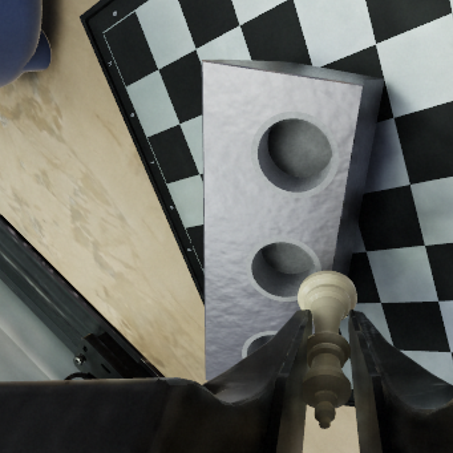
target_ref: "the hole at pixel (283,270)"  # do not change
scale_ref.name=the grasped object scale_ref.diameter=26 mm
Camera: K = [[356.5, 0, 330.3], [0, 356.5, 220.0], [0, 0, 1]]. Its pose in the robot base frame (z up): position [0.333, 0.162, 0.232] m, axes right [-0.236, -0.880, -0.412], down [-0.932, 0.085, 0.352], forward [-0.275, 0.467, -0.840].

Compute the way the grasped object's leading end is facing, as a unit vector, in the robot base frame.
[0.16, 0.38, -0.91]

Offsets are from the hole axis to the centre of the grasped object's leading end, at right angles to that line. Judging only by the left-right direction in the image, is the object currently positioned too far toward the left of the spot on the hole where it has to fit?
No

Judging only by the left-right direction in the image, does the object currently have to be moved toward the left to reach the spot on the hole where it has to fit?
Yes

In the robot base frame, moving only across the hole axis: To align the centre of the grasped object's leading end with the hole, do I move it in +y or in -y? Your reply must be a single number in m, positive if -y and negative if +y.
-0.0151

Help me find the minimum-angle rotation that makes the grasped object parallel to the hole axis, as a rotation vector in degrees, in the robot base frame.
[-1, 1, 0]

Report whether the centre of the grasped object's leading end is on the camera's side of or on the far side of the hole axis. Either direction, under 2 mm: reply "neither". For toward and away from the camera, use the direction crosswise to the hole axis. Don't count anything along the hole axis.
Far side

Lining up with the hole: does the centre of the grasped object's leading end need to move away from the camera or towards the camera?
Towards

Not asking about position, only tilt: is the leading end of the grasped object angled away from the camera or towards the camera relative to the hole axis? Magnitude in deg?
Towards, 1°

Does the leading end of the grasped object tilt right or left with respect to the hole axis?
Left
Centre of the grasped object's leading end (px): (327, 294)
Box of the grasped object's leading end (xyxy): [298, 269, 356, 316]
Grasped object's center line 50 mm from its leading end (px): (325, 392)
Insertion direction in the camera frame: [0.04, -0.42, 0.91]
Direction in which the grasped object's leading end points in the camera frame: [0.01, -0.44, 0.90]
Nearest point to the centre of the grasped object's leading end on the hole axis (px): (282, 275)
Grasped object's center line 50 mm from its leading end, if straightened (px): (320, 390)
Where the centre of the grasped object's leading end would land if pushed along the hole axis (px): (327, 289)
